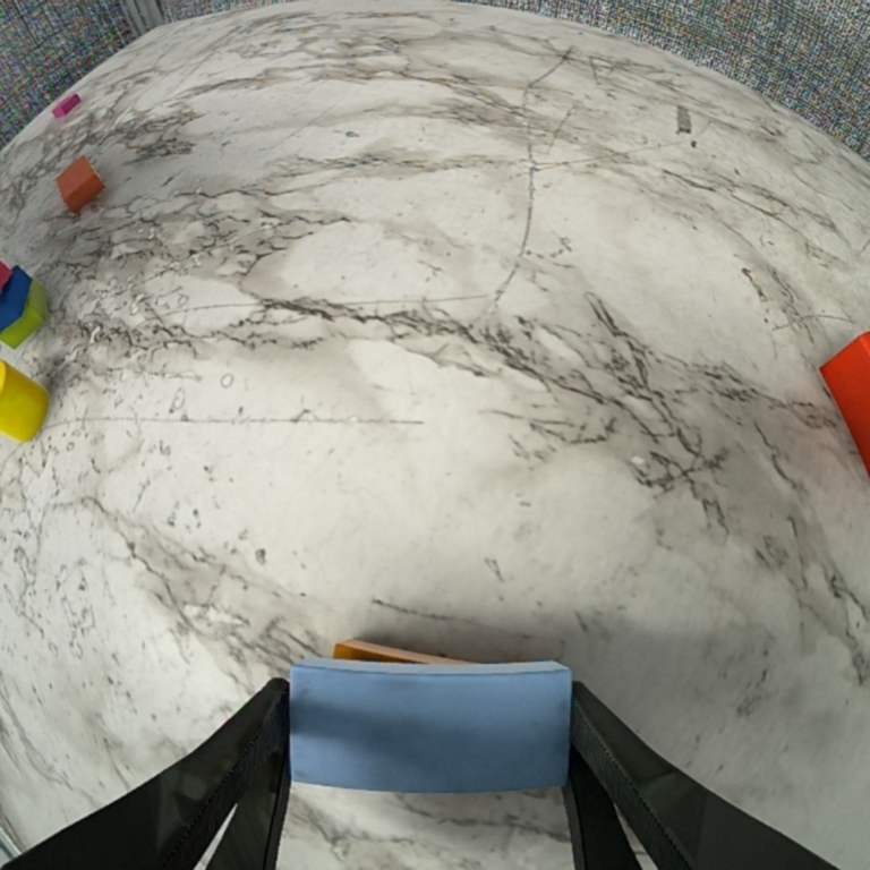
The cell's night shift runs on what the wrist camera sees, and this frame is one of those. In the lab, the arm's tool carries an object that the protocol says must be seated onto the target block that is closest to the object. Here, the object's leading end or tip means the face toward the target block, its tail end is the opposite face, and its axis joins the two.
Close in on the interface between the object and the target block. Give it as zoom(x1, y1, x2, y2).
zoom(280, 460, 690, 870)
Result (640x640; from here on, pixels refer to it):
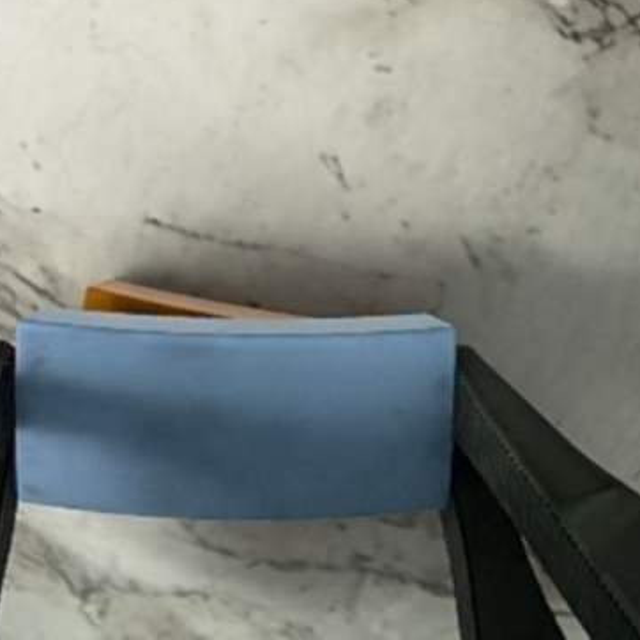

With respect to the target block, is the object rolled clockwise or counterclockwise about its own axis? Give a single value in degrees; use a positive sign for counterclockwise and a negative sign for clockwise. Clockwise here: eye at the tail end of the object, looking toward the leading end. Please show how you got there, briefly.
Across its leading end, its midline runs from [41, 390] to [427, 397]
Matched to the target block, that would run from [43, 363] to [423, 424]
So it's rolled about 9° counterclockwise
Answer: 9

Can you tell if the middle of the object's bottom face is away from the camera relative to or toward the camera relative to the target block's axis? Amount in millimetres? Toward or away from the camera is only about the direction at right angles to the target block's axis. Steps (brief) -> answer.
Leading end at [234, 404], target block at [239, 400]
Gap along the axis ≈ 7.8 mm
Pushed straight on, it lands at [237, 391]
Its miss has a component of 8.6 px toward the camera
Scale that way ≈ 5.53 px/mm
Offset = 8.6 / 5.53 = 1.6 mm
Answer: toward, 1.6 mm

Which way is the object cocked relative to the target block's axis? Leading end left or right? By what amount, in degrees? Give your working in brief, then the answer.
Leading end at [234, 404]
10 mm back along its center line: [234, 423]
If it were straight, that would be at [229, 423]
The difference has a component of 4.6 px right
At about 7.2 px/mm, that's 4.6 / 7.2 = 0.6 mm
Its tail end leans asin(0.6 / 10) = 3° that way, so its leading end points left
Answer: left, 3 deg
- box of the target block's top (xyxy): [57, 283, 429, 496]
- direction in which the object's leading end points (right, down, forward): [-0.01, 0.35, 0.94]
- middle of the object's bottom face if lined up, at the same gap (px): [236, 414]
